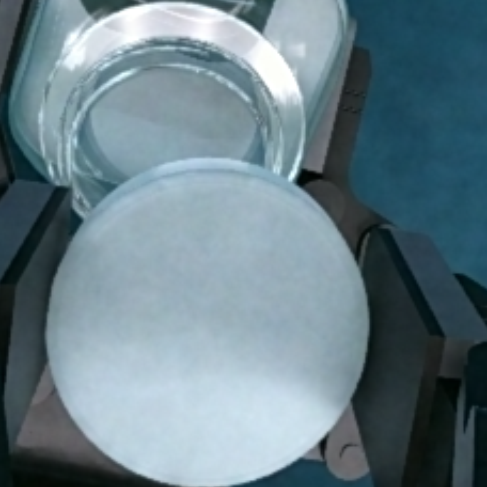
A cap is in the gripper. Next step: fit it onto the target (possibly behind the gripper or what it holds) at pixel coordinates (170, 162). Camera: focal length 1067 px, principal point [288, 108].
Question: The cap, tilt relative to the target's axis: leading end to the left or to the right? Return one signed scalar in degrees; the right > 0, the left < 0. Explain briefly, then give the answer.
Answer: Leading end at [208, 308]
10 mm back along its center line: [209, 328]
If it were straight, that would be at [208, 350]
The difference has a component of 0.2 px to the right
At about 8.37 px/mm, that's 0.2 / 8.37 = 0.0 mm
Its tail end leans asin(0.0 / 10) = 0° that way
So: 0
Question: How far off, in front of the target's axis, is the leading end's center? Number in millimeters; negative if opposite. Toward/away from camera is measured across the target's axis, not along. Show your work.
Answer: Leading end at [208, 308], target at [170, 162]
Gap along the axis ≈ 31.8 mm
Pushed straight on, it lands at [209, 206]
Its miss has a component of 42.0 px away from the viewer
Scale that way ≈ 5.93 px/mm
Offset = 42.0 / 5.93 = 7.1 mm
So: -7.1
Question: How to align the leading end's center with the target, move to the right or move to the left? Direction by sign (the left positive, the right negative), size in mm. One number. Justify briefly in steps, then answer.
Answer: Leading end at [208, 308], target at [170, 162]
Gap along the axis ≈ 31.8 mm
Pushed straight on, it lands at [209, 206]
Its miss has a component of 40.8 px to the right
Scale that way ≈ 6.45 px/mm
Offset = 40.8 / 6.45 = 6.3 mm
So: 6.3
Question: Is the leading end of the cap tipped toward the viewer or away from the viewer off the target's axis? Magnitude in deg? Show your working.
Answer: Leading end at [208, 308]
10 mm back along its center line: [209, 328]
If it were straight, that would be at [208, 350]
The difference has a component of 20.3 px toward the viewer
At about 7.31 px/mm, that's 20.3 / 7.31 = 2.8 mm
Its tail end leans asin(2.8 / 10) = 16° that way, so its leading end points away from the viewer
So: Away, 16°
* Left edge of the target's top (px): [63, 157]
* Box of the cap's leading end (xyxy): [54, 157, 358, 456]
